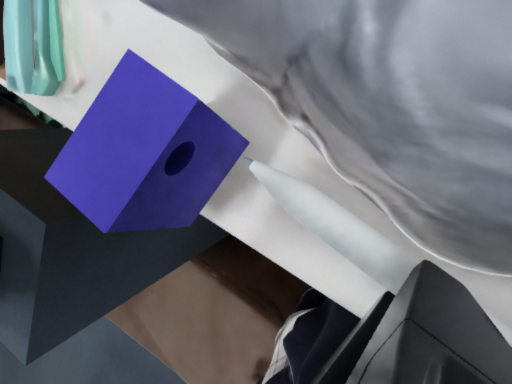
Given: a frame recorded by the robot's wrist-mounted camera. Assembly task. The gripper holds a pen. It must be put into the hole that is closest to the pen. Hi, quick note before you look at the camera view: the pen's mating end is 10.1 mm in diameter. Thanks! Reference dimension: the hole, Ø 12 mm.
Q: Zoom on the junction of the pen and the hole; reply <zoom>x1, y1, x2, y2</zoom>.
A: <zoom>160, 50, 390, 280</zoom>
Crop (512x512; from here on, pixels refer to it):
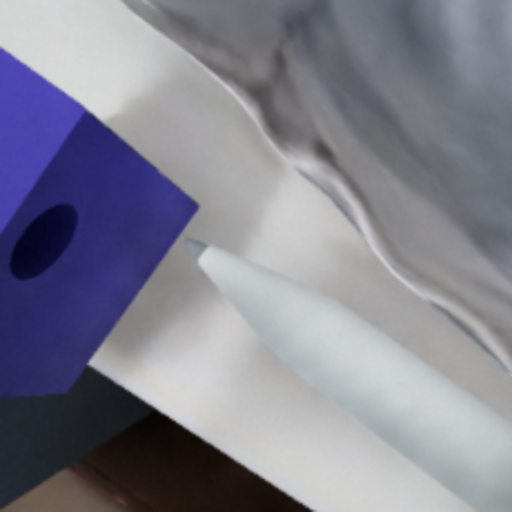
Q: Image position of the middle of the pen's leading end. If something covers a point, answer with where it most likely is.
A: (184, 239)
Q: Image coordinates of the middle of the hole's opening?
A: (44, 242)
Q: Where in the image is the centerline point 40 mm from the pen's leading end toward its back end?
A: (444, 432)
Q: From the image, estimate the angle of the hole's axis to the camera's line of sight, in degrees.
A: 63°
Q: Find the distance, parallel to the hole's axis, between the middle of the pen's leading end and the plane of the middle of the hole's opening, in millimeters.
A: 13.9 mm
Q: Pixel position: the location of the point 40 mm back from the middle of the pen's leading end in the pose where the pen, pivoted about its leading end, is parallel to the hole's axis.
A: (444, 431)
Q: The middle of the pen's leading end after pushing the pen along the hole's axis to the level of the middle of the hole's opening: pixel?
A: (105, 181)
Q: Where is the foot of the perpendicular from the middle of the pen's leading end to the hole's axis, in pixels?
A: (124, 304)
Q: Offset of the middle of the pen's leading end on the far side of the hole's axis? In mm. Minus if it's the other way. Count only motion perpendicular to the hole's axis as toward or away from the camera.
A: 3.3
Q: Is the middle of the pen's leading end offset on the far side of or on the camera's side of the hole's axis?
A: far side
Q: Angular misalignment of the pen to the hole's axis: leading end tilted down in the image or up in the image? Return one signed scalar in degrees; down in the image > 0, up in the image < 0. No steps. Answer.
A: 0
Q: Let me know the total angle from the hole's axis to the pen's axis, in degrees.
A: 0°
